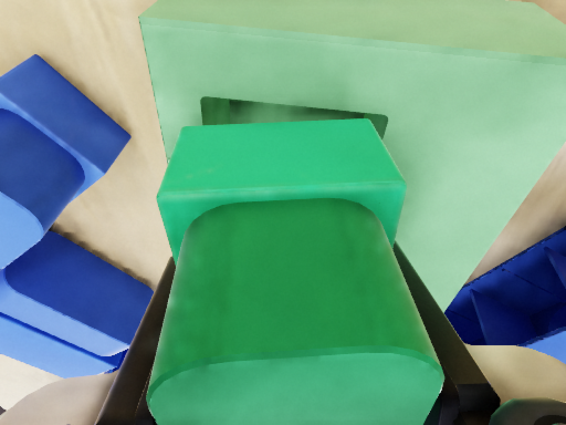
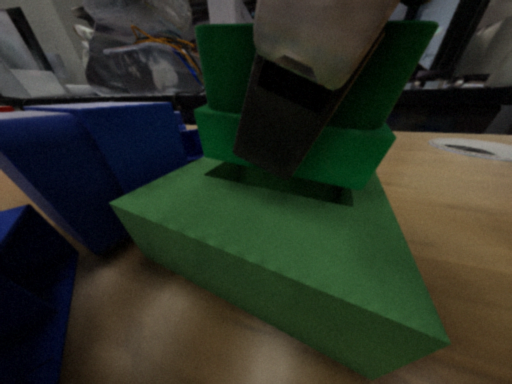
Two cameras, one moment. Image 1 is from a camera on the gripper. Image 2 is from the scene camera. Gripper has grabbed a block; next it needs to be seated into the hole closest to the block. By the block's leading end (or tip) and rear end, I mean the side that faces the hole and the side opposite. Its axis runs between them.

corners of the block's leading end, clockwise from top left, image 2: (203, 157), (234, 131), (353, 150), (362, 191)
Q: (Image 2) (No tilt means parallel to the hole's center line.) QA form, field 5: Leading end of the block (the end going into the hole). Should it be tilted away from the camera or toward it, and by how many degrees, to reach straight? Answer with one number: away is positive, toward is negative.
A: -10°
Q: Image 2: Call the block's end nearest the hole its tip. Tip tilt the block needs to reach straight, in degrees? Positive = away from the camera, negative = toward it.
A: -10°
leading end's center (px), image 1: (280, 258)
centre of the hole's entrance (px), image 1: (282, 231)
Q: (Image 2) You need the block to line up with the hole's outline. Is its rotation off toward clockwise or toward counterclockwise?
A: It's off toward counterclockwise.
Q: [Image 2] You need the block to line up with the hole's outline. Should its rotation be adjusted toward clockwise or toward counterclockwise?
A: It should be adjusted toward clockwise.
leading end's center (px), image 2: (282, 153)
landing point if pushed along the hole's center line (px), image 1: (284, 225)
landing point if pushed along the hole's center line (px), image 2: (280, 173)
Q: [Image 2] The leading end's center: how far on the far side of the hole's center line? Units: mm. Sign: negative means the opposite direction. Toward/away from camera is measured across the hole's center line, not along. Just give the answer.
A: -0.9
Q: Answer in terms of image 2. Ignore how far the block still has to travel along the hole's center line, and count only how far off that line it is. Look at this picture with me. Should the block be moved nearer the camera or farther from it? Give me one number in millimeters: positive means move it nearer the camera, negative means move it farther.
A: -0.9 mm
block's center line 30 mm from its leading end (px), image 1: (291, 402)
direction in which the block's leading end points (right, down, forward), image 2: [-0.02, 0.73, 0.68]
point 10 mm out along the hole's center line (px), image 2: (278, 152)
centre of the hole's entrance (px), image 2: (277, 172)
